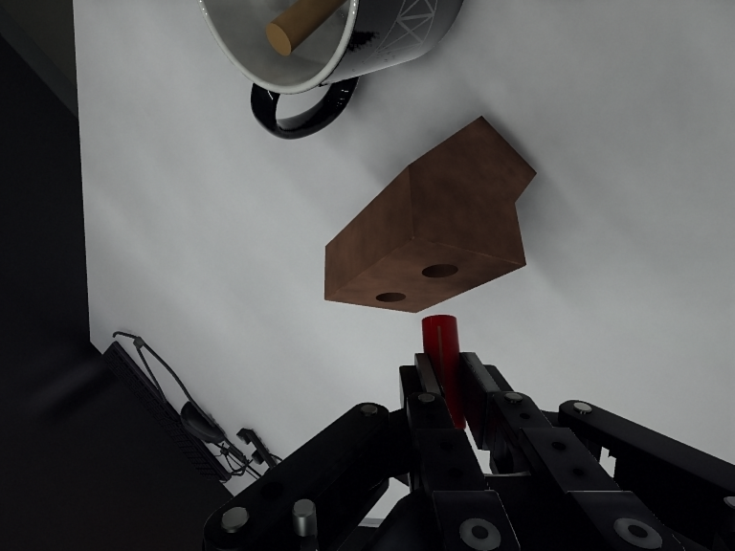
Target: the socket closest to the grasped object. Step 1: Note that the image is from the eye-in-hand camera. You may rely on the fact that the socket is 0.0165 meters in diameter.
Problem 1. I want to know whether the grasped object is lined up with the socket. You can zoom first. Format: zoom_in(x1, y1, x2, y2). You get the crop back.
zoom_in(320, 200, 560, 440)
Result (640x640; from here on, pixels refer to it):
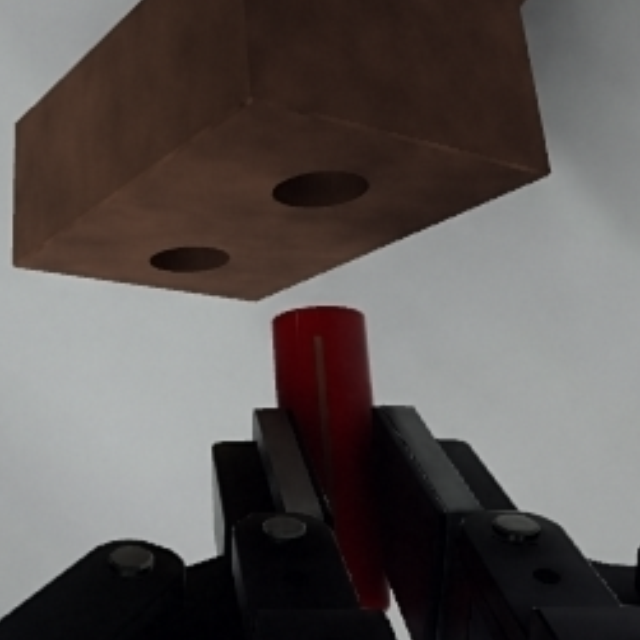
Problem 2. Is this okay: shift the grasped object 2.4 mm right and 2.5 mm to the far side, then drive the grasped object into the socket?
Not yet. That move goes the wrong way. Move the grasped object 2.4 mm right and 2.5 mm to the near side. Then guide it straight in.
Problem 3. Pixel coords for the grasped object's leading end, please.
(317, 318)
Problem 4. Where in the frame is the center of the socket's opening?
(320, 190)
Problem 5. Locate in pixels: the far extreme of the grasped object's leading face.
(319, 329)
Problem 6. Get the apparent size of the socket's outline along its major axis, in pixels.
98
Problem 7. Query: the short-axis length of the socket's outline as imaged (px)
35
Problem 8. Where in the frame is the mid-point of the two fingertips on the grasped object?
(326, 462)
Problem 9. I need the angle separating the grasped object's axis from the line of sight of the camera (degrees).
75
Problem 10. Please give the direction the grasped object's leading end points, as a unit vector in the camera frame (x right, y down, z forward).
[-0.01, -0.93, 0.37]
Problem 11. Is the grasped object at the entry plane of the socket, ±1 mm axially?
No
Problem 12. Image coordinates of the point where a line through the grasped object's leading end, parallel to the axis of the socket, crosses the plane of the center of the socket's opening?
(306, 196)
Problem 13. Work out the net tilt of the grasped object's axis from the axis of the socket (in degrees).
1
